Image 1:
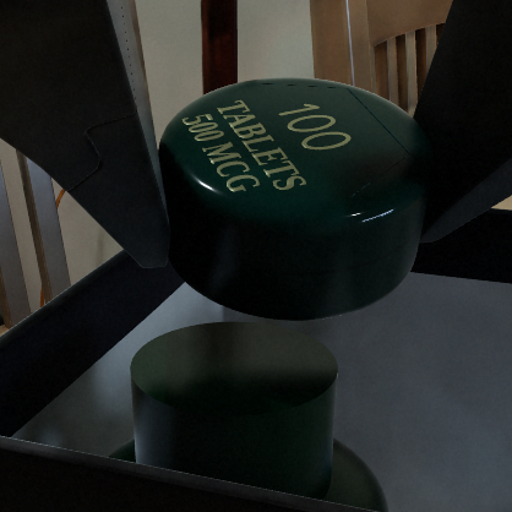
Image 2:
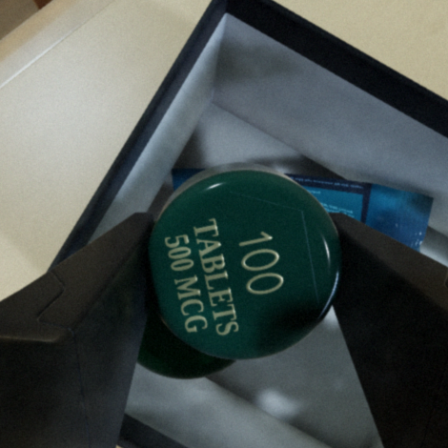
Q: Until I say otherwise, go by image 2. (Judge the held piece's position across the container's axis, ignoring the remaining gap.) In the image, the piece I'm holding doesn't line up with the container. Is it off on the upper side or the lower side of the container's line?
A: upper
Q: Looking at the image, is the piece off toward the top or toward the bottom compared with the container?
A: It's off toward the top of the image.
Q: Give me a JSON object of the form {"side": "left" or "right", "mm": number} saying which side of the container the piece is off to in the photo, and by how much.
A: {"side": "right", "mm": 11.3}
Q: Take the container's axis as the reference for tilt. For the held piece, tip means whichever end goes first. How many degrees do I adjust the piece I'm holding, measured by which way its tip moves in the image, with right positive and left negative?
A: -2.1°
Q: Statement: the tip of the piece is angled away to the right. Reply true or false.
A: true
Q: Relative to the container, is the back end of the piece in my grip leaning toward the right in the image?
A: No
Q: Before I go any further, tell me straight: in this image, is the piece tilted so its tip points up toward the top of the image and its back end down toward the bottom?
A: Yes
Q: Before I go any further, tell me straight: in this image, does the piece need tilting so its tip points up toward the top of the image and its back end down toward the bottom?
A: No
